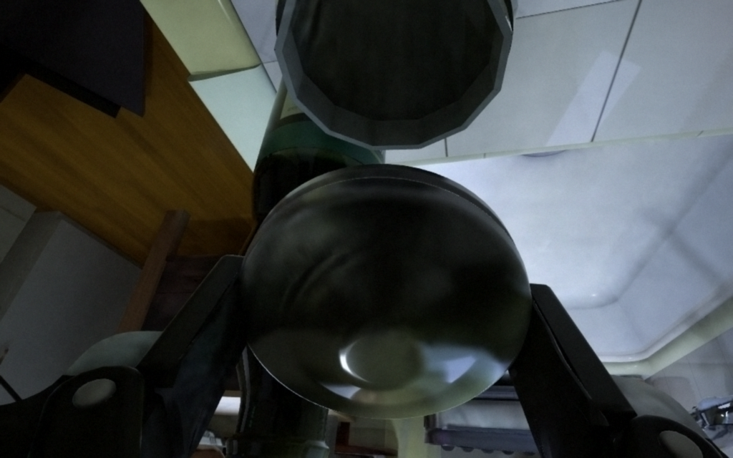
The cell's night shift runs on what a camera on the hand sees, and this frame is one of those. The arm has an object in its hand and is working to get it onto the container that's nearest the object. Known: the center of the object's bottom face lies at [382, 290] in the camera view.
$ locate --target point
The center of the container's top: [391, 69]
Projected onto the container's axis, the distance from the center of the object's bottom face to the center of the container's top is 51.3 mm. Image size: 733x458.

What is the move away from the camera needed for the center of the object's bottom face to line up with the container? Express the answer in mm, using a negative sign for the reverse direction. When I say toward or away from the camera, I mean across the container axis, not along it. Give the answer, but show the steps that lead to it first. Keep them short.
Leading end at [382, 290], container at [391, 69]
Gap along the axis ≈ 51.3 mm
Pushed straight on, it lands at [389, 144]
Its miss has a component of 73.8 px further from the camera
Scale that way ≈ 2.68 px/mm
Offset = 73.8 / 2.68 = 27.5 mm
So: -27.5
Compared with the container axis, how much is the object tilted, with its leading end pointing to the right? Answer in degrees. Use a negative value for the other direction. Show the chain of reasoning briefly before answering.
Leading end at [382, 290]
20 mm back along its center line: [380, 348]
If it were straight, that would be at [377, 371]
The difference has a component of 1.1 px to the right
At about 4.57 px/mm, that's 1.1 / 4.57 = 0.2 mm
Its tail end leans asin(0.2 / 20) = 1° that way, so its leading end points to the left
So: -1
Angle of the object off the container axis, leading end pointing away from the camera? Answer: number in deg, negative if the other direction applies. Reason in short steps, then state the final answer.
If it were straight, the object would be seen about 67° from end-on
It's seen about 37° from end-on
Its tail end leans 67 - 37 = 30° nearer to the camera, so its leading end points further from the camera
So: 30
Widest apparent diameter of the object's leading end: 270 px
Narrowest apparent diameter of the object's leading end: 217 px
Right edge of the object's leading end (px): [517, 297]
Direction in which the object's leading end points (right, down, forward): [0.05, -0.47, 0.88]
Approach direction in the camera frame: [0.07, -0.84, 0.53]
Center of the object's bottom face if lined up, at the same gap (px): [381, 233]
